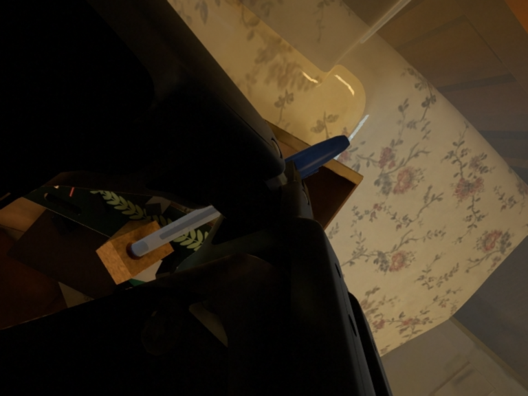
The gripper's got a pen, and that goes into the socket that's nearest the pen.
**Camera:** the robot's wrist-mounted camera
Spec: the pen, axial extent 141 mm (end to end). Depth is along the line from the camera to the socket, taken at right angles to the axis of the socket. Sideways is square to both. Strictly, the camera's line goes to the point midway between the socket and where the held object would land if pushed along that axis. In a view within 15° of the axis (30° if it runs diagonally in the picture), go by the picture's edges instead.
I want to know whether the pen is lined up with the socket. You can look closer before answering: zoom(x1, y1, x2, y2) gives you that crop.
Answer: zoom(80, 210, 180, 310)
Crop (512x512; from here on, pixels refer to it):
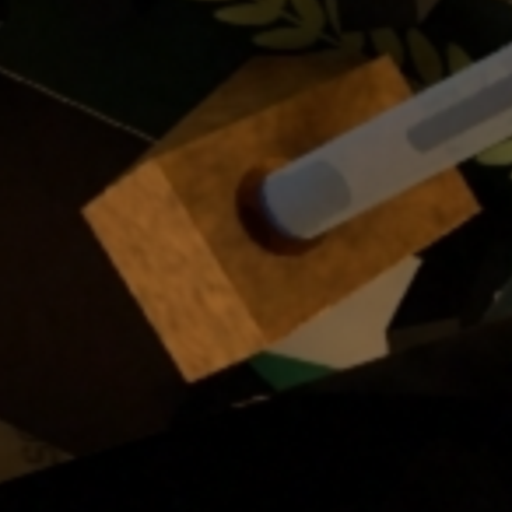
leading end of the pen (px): x=280, y=210
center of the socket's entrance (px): x=285, y=206
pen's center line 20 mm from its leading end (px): x=394, y=151
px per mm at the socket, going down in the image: 7.8
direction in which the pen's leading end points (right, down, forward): [-0.86, 0.43, 0.27]
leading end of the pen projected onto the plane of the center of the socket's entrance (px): x=269, y=216
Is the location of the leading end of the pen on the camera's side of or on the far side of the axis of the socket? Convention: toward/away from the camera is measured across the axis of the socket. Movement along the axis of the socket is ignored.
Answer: camera's side
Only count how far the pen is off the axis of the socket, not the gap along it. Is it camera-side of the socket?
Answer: Yes.
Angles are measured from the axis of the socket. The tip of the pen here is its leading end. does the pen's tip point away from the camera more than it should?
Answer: no
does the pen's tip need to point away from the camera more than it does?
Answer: yes
